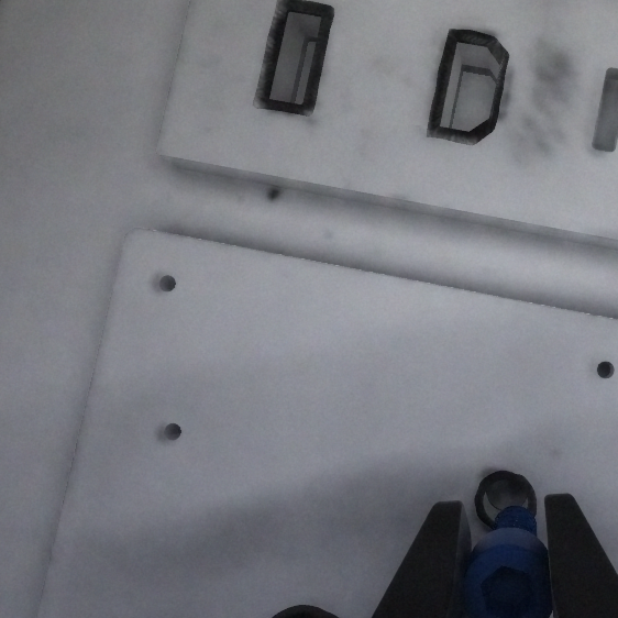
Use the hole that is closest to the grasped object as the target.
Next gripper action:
Shift the grasped object 2.3 mm to the left and 3.6 mm toward the viewer. Then push it straight in.
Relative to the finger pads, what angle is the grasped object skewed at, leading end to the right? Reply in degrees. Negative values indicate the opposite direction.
0
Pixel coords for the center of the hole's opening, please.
(505, 502)
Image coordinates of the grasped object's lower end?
(515, 526)
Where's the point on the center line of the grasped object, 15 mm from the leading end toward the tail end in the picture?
(511, 556)
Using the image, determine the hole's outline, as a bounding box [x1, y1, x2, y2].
[483, 480, 527, 525]
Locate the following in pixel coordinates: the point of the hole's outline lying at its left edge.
(482, 500)
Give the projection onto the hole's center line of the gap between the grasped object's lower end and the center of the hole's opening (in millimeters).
2.5
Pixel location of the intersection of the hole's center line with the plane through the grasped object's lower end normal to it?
(504, 506)
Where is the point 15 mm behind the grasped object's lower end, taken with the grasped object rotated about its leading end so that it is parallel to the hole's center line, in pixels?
(513, 557)
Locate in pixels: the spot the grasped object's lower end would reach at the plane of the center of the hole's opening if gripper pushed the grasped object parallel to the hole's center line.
(515, 522)
